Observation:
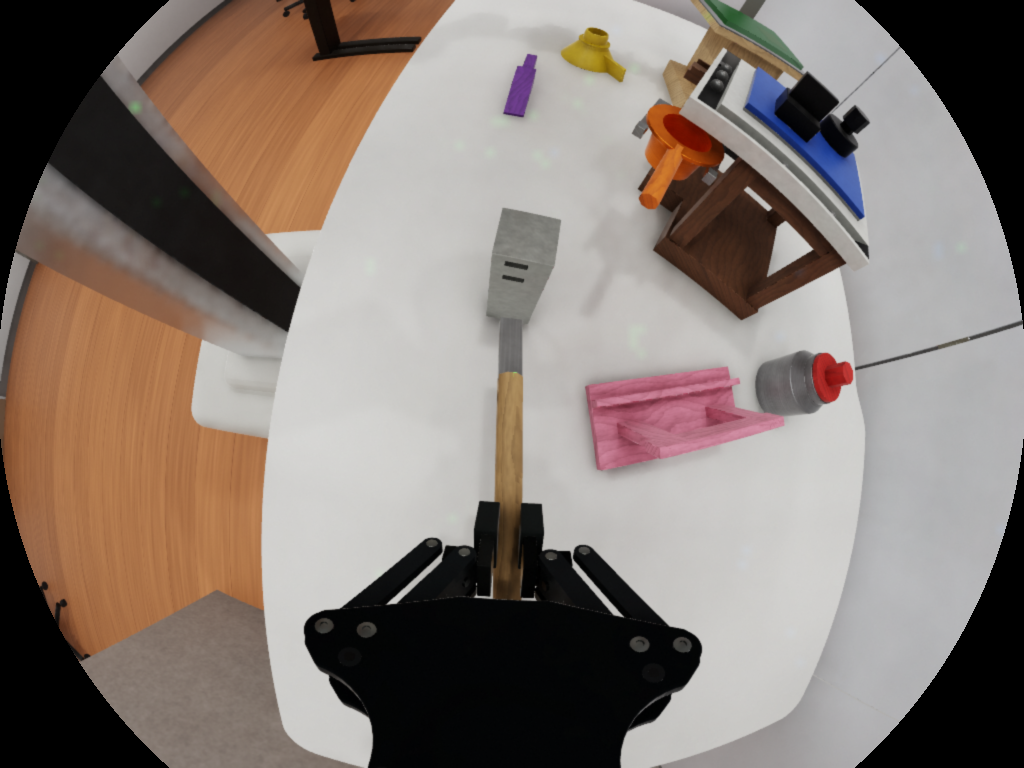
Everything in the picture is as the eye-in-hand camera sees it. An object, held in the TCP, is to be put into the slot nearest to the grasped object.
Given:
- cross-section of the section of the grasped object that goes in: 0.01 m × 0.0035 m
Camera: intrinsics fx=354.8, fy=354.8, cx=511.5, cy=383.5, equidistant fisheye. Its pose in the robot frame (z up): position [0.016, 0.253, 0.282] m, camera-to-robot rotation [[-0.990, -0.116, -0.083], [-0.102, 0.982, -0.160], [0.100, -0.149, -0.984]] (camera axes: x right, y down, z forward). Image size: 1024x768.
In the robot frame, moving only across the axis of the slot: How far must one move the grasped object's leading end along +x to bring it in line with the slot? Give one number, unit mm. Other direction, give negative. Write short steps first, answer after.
Move right ≈ -2.3 mm, along [-1.00, 0.07, 0.03]
Move farther from the camera ≈ 0.7 mm, along [-0.03, 0.00, -1.00]
x: -2.3 × -1.0 + 0.7 × -0.03 = 2.3 mm
=> 2.3
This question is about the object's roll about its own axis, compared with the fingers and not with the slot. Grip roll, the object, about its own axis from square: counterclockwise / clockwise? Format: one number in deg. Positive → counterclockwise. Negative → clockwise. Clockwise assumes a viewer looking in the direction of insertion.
-10
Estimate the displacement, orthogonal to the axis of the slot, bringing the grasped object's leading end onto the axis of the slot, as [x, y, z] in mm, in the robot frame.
[2.3, -0.2, -0.8]
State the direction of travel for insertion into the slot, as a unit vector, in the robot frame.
[-0.07, -1.00, 0.00]
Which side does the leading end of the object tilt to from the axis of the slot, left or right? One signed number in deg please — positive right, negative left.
-8
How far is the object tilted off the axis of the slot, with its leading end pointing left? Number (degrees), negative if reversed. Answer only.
8
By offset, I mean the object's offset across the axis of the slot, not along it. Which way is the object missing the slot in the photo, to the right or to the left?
It's missing it to the right.
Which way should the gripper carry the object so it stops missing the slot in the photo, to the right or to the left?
It should carry it to the left.
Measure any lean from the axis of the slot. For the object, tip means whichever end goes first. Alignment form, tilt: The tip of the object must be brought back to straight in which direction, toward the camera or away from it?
The tip must be brought back 14° toward the camera.
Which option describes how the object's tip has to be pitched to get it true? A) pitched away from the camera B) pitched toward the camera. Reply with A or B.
B
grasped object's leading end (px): (510, 320)
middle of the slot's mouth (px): (516, 265)
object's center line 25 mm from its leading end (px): (510, 370)
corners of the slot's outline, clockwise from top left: (505, 260), (528, 265), (527, 270), (504, 265)
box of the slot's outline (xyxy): [504, 260, 528, 270]
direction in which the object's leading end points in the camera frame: [0.01, -0.92, 0.38]
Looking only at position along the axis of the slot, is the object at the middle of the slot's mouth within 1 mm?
no
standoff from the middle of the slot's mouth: 28.5 mm
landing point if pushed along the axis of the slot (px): (521, 265)
